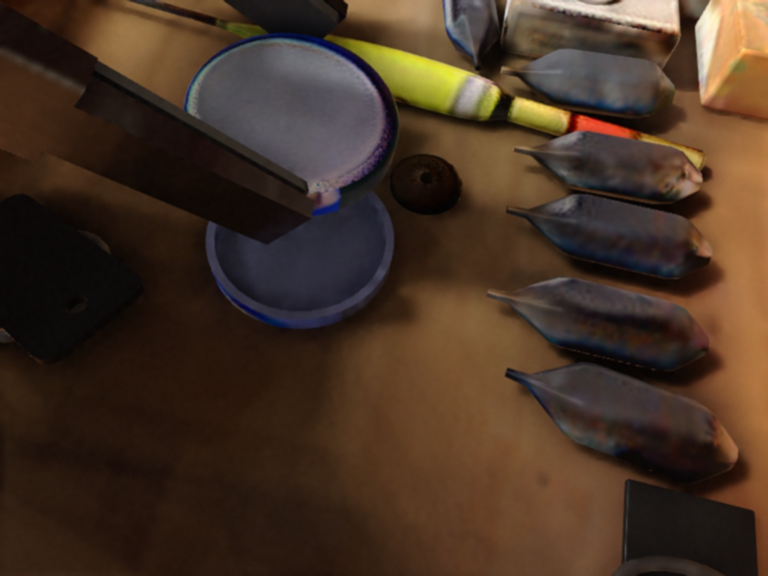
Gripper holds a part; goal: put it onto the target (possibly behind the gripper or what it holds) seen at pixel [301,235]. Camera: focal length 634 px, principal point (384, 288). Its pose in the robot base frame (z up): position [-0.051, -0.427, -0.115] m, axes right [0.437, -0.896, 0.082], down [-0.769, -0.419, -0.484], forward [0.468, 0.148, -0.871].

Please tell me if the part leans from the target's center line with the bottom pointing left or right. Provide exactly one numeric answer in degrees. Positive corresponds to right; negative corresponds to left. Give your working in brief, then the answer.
Bottom at (293, 128)
10 mm back along its center line: (295, 97)
If it were straight, that would be at (291, 95)
The difference has a component of 3.5 px right
At about 4.83 px/mm, that's 3.5 / 4.83 = 0.7 mm
Its top leans asin(0.7 / 10) = 4° that way, so its bottom points left
Answer: -4

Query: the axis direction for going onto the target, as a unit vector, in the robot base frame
[0.00, 0.00, -1.00]

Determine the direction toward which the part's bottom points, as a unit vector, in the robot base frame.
[0.01, 0.09, -1.00]

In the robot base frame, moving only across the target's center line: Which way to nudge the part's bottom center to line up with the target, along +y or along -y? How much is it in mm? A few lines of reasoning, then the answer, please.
Move right ≈ 0.3 mm, along [0.54, -0.84, 0.00]
Move to the far side ≈ -15.4 mm, along [0.84, 0.54, 0.00]
y: 0.3 × -0.84 + -15.4 × 0.54 = -8.6 mm
Answer: 8.6 mm -y

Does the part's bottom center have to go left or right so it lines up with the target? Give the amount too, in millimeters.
0.3 mm right

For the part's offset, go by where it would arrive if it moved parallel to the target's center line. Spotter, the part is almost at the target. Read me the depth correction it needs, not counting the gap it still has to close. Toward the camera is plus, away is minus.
+15.4 mm

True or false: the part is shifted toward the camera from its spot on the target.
False

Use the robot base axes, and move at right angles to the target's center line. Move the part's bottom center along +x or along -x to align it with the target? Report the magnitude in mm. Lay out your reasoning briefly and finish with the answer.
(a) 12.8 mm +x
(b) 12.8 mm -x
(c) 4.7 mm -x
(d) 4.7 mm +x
Move right ≈ 0.3 mm, along [0.54, -0.84, 0.00]
Move to the far side ≈ -15.4 mm, along [0.84, 0.54, 0.00]
x: 0.3 × 0.54 + -15.4 × 0.84 = -12.8 mm
Answer: b

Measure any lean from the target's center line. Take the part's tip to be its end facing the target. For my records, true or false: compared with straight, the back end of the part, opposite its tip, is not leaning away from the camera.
True

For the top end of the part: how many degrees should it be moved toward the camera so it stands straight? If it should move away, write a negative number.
-3°

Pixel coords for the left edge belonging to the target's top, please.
(204, 240)

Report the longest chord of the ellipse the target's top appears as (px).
190

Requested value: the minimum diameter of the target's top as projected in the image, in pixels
157

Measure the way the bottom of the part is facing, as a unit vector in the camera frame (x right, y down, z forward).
[-0.16, 0.44, 0.88]

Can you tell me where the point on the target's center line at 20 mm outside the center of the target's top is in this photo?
(298, 182)

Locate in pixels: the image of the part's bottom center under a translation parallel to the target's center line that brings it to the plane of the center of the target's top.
(296, 184)
